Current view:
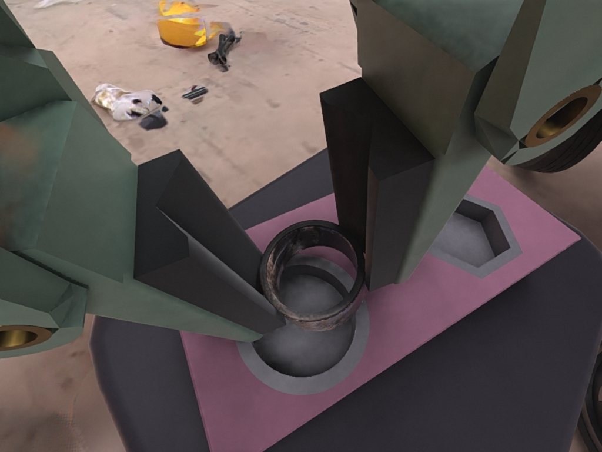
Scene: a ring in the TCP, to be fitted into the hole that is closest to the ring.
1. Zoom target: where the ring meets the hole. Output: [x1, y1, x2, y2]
[220, 192, 480, 452]
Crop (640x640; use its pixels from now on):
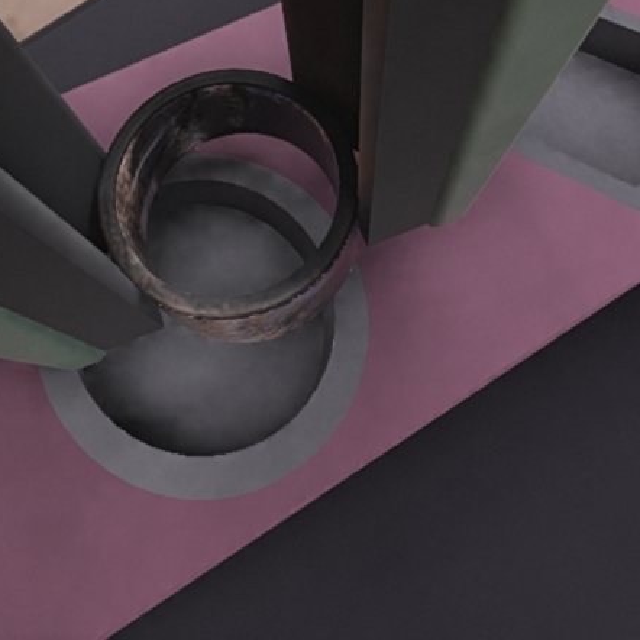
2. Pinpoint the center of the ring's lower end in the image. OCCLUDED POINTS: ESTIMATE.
(241, 221)
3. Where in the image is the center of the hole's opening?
(201, 301)
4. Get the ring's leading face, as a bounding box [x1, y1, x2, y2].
[131, 120, 357, 342]
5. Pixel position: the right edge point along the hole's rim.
(335, 315)
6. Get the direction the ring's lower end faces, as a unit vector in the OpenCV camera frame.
[0.20, 0.50, 0.85]
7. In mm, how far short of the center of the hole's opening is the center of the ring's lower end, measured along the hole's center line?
Hard to tell from nearly end-on: about 0 to 8 mm. A side view would settle it.
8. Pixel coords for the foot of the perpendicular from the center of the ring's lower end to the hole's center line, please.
(201, 293)
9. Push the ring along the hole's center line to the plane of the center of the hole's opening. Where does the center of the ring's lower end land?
(239, 231)
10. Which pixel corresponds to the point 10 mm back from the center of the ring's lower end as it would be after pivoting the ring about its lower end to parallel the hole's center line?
(245, 189)
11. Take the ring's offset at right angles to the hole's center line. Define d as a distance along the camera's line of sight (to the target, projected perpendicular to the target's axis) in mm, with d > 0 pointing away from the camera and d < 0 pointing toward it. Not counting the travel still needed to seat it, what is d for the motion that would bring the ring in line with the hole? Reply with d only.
-9.7
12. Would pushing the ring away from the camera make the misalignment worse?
Yes
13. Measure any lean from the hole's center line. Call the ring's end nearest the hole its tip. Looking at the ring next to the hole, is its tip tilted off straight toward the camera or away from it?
Its tip is tilted off away from the camera.
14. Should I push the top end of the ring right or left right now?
Right
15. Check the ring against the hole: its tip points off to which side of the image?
Right
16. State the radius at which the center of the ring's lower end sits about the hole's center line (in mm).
10.6 mm
